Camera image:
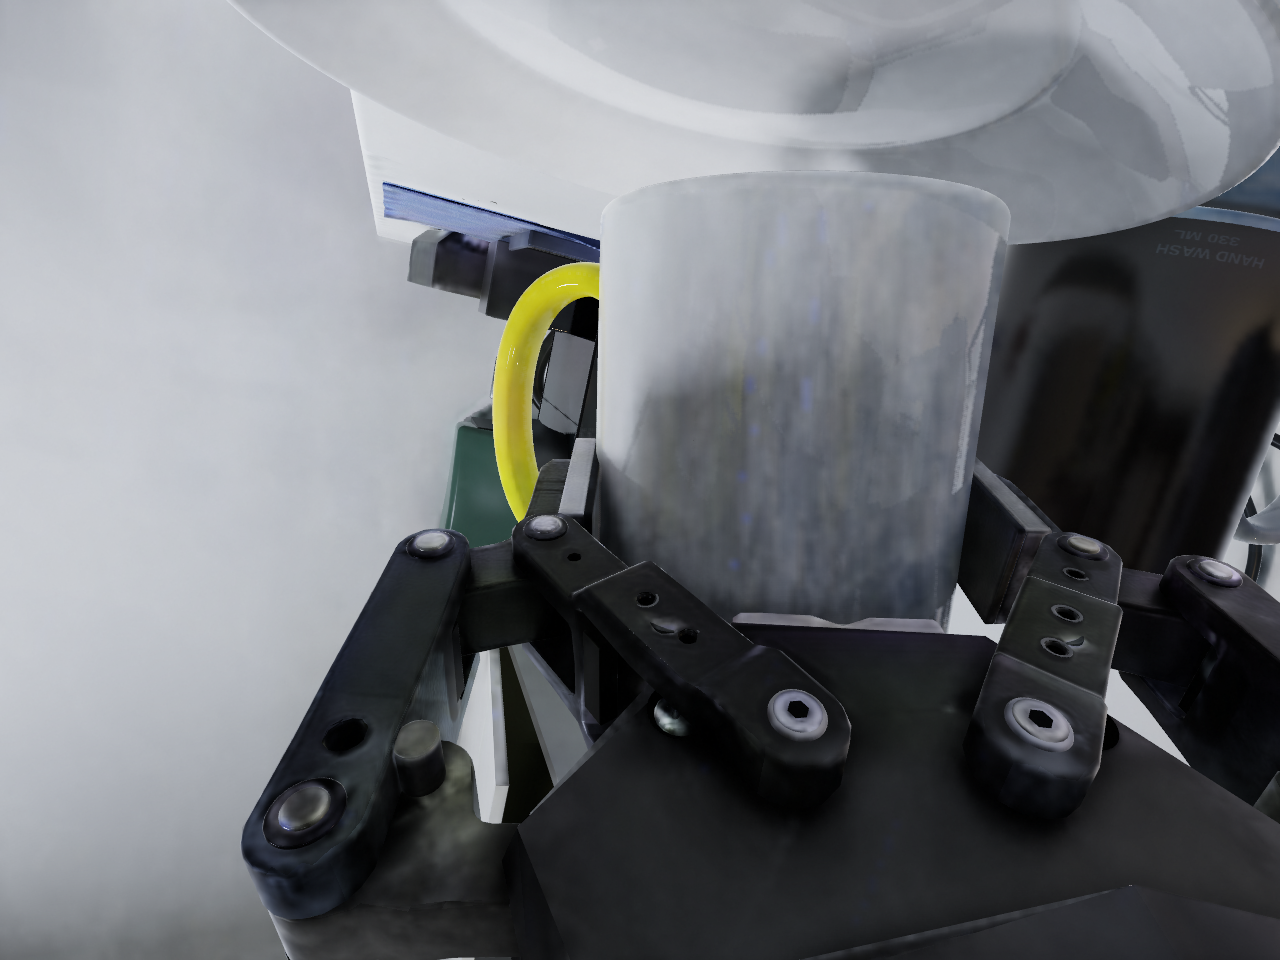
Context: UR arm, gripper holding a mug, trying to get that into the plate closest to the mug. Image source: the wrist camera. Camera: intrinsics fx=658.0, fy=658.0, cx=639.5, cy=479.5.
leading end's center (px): [793, 214]
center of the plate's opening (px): [700, 132]
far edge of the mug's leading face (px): [774, 240]
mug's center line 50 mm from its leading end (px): [775, 448]
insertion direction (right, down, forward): [0.21, -0.95, -0.22]
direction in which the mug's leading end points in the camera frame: [0.03, -0.98, -0.22]
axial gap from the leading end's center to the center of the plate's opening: 12.9 mm
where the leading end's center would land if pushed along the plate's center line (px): [810, 149]
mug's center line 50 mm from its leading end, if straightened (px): [736, 443]
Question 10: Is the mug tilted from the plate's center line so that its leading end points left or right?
left
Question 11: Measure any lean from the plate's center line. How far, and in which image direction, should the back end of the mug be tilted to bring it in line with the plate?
10° to the left
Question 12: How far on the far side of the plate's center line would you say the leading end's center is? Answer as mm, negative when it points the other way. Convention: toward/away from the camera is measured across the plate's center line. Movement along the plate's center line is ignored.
-3.7
